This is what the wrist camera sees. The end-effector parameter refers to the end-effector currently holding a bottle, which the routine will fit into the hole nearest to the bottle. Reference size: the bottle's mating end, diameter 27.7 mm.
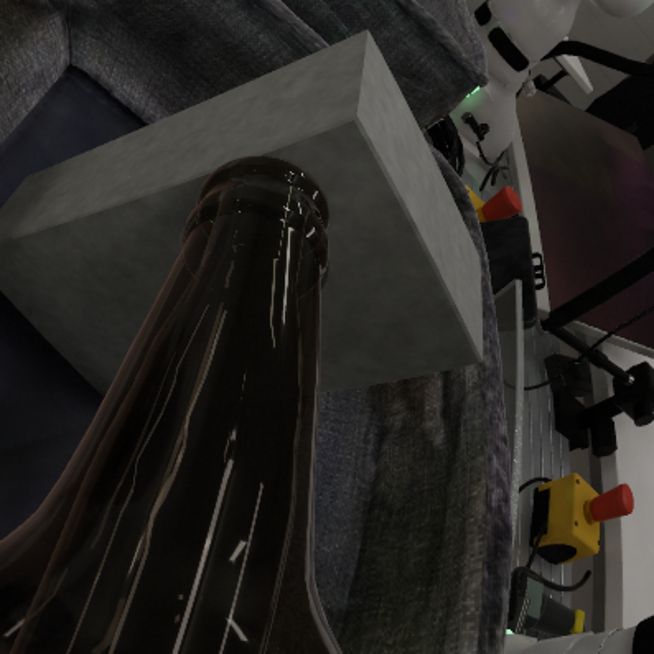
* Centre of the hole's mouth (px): (252, 260)
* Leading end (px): (264, 203)
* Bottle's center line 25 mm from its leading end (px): (243, 299)
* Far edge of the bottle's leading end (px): (250, 246)
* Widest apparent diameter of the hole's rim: 153 px
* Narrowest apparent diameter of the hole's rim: 105 px
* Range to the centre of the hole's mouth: 14.0 cm
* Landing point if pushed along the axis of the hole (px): (266, 198)
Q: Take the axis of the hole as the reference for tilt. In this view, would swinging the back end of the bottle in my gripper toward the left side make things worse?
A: No
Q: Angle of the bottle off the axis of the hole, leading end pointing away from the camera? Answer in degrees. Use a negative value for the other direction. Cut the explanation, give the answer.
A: 1
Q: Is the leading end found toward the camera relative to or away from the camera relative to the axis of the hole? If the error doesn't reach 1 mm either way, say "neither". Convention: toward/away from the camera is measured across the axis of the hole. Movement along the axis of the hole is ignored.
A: Toward
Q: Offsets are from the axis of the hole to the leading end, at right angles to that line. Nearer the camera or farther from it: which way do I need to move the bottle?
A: Farther from it.
